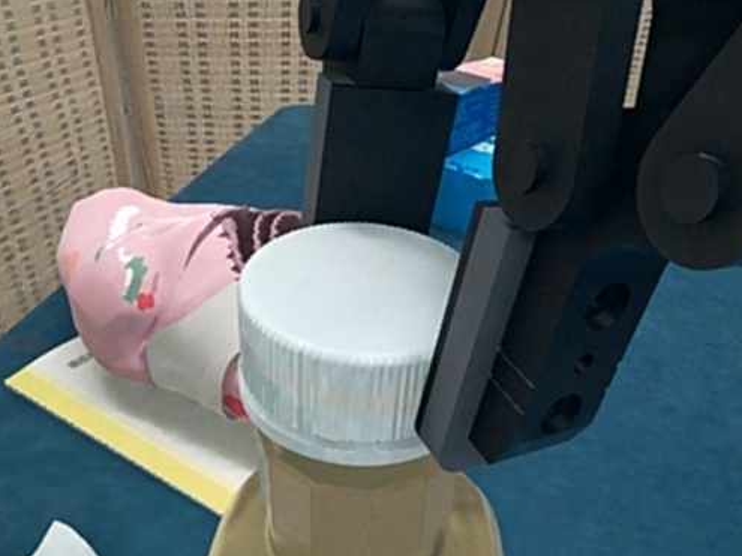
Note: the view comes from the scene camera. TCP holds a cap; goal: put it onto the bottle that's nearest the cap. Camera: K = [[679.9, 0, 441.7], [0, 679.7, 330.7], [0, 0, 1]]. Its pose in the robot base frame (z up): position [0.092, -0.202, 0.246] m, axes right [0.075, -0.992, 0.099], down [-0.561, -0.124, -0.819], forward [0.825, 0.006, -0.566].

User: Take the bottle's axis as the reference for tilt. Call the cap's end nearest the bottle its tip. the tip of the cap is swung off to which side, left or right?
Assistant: left

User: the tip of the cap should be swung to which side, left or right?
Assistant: right

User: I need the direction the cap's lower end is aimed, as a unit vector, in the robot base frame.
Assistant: [0.04, 0.03, -1.00]

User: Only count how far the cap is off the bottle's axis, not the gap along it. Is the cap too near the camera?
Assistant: No

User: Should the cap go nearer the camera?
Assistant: Yes

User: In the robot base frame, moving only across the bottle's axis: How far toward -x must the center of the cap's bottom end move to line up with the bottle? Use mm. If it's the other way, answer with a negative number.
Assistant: 5.6

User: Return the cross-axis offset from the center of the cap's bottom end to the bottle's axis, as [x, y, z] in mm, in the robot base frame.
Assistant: [-5.6, -1.3, 0.0]

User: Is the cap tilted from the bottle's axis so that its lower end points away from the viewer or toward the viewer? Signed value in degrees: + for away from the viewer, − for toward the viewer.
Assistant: 2.6

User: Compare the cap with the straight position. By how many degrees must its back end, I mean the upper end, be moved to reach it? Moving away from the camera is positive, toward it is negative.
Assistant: +2.6°
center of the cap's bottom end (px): [361, 376]
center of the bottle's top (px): [362, 418]
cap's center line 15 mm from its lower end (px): [367, 300]
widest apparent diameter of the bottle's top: 208 px
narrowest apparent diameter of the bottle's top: 140 px
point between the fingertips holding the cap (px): [419, 324]
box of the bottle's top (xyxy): [256, 356, 464, 496]
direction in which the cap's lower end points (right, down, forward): [-0.13, 0.79, 0.60]
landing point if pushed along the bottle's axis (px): [360, 394]
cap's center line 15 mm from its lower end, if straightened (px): [364, 297]
